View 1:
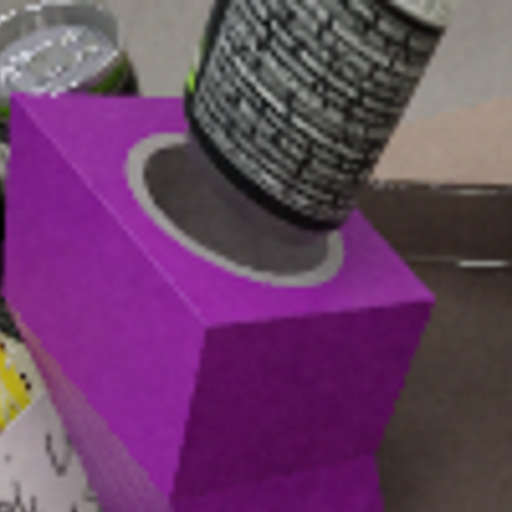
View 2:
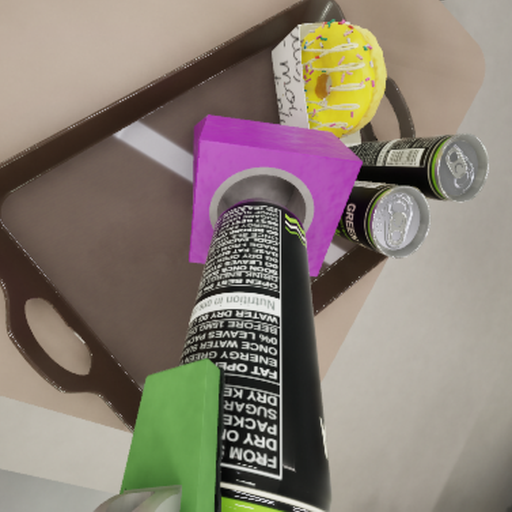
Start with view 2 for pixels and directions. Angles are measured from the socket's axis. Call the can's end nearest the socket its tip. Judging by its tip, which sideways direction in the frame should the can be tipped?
Left
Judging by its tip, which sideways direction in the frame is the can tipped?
Right
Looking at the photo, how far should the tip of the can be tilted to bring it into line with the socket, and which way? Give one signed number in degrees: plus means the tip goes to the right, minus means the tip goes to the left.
-9°
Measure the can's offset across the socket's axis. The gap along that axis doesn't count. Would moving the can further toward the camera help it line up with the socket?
Yes
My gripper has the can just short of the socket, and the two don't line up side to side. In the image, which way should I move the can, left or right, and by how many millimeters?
Right, 1.7 mm
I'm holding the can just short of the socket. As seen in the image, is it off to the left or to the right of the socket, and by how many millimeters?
To the left, 1.7 mm
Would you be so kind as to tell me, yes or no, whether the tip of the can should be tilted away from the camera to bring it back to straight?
Yes
